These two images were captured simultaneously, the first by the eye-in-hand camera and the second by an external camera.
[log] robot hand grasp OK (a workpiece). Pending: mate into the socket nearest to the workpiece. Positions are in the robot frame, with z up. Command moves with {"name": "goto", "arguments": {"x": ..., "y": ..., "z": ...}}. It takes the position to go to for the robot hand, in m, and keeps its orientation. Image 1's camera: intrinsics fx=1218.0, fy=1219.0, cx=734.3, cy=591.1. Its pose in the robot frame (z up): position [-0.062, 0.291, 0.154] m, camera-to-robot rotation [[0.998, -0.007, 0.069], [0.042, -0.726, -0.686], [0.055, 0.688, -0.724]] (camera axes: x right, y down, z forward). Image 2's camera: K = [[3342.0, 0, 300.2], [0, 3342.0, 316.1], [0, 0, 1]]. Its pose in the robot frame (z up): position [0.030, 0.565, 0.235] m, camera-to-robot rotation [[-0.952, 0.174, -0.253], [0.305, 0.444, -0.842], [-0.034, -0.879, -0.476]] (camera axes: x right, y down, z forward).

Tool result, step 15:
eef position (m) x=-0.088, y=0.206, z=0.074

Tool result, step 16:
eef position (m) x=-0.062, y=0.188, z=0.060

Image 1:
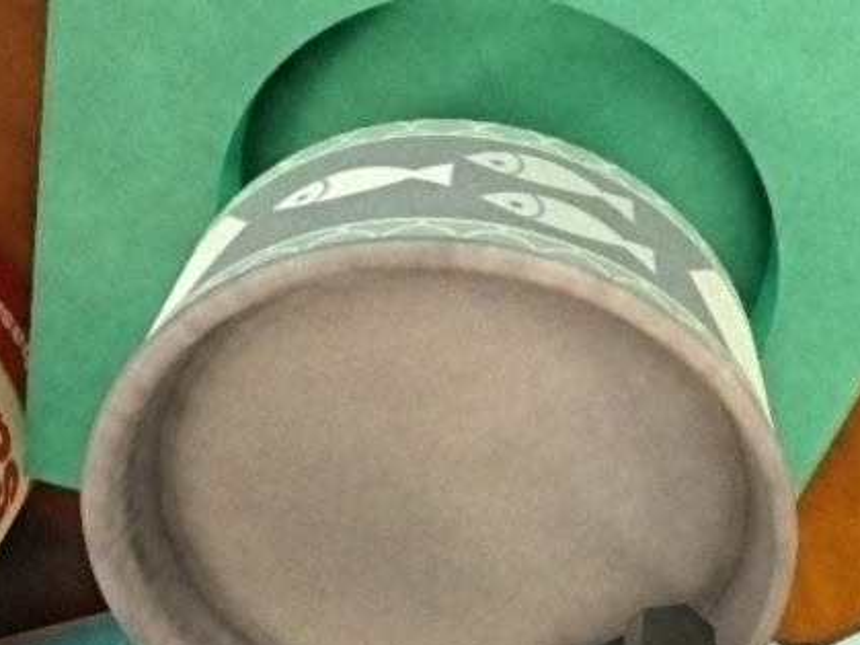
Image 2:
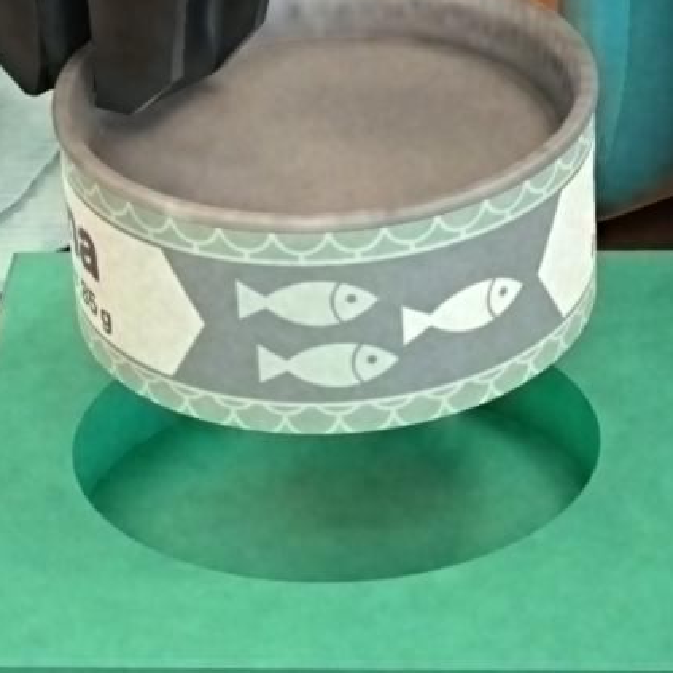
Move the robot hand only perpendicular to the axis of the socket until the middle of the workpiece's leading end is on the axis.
{"name": "goto", "arguments": {"x": -0.060, "y": 0.194, "z": 0.060}}
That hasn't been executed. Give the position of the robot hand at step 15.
x=-0.088, y=0.206, z=0.074
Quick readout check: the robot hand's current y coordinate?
0.188
